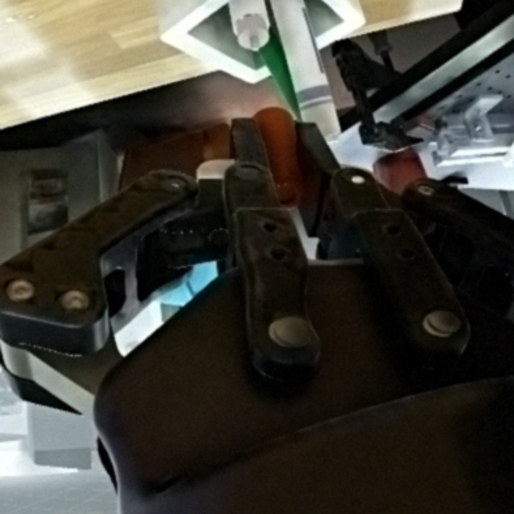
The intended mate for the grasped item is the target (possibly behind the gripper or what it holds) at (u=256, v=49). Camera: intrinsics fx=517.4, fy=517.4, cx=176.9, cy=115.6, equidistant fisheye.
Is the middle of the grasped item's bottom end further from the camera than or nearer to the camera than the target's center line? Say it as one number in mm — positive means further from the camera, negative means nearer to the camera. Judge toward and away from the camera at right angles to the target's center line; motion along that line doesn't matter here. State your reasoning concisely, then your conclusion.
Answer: Leading end at (271, 124), target at (256, 49)
Gap along the axis ≈ 31.6 mm
Pushed straight on, it lands at (254, 49)
Its miss has a component of 0.4 px nearer to the camera
Scale that way ≈ 1.46 px/mm
Offset = 0.4 / 1.46 = 0.3 mm
=> -0.3
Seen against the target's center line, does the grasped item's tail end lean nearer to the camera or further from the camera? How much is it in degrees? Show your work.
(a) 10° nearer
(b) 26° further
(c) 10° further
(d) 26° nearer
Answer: If it were straight, the grasped item would be seen about 66° from end-on
It's seen about 40° from end-on
Its tail end leans 66 - 40 = 26° nearer to the camera, so its leading end points further from the camera
=> d
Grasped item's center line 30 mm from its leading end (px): (282, 188)
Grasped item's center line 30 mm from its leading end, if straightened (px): (288, 207)
